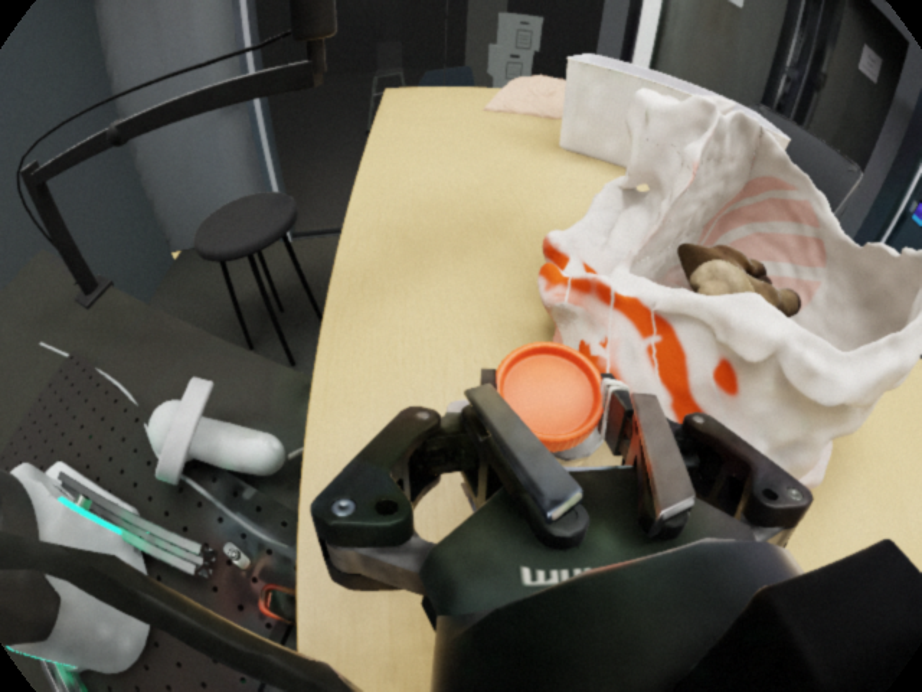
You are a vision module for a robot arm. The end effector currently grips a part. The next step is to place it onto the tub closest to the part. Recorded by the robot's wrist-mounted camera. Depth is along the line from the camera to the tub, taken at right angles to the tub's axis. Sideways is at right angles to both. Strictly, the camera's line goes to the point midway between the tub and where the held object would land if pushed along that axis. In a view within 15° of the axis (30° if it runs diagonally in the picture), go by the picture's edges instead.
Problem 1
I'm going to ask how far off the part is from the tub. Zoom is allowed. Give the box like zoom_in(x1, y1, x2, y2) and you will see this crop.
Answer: zoom_in(400, 220, 680, 500)
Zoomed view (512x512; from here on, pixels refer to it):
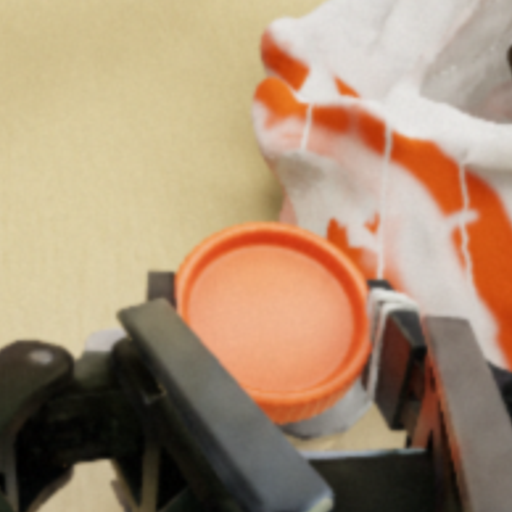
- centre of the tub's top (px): (300, 363)
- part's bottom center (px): (268, 326)
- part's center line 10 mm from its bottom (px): (275, 306)
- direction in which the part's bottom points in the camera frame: [0.01, 0.59, 0.81]
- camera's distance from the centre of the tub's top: 19.0 cm
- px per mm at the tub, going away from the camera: 3.1
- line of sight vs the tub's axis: 34 degrees
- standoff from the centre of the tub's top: 17.4 mm
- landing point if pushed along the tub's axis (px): (253, 361)
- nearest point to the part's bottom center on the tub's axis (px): (319, 329)
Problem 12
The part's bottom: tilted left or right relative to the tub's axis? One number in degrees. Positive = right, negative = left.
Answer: 0
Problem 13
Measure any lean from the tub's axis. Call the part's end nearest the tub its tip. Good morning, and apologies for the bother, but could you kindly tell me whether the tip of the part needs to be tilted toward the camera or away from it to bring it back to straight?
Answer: Toward
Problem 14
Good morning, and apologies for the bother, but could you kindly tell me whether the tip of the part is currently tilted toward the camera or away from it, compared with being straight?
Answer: Away
